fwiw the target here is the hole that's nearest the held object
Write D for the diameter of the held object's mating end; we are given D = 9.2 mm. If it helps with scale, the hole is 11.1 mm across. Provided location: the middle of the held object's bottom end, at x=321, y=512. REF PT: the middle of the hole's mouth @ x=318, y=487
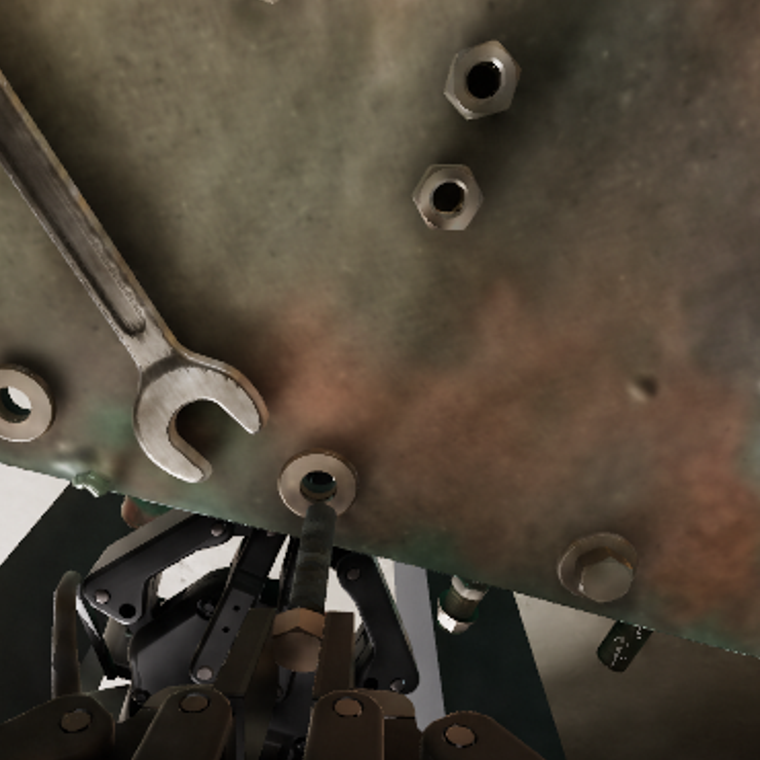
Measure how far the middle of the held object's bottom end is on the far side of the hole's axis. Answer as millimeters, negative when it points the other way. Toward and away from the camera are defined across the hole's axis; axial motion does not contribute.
6.7

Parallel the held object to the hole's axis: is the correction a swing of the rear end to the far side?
no

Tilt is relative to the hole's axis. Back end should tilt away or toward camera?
toward

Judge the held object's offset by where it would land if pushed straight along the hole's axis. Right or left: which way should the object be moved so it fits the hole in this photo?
left

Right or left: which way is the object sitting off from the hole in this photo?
right

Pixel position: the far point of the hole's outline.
x=316, y=503

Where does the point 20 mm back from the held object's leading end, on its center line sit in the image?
x=313, y=565

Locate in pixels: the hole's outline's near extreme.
x=320, y=470

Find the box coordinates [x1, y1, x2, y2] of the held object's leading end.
[306, 501, 336, 524]

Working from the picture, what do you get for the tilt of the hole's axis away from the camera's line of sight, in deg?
31

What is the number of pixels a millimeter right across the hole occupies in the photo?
3.4

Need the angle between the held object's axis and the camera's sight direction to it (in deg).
43

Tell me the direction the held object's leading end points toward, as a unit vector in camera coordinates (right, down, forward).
[0.08, -0.51, 0.86]

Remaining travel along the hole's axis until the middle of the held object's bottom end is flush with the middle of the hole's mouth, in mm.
2.9 mm

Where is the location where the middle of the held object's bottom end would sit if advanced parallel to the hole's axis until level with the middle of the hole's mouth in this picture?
x=322, y=507

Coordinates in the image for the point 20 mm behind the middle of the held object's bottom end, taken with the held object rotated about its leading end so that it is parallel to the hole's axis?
x=316, y=555

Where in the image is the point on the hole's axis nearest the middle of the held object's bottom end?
x=317, y=492
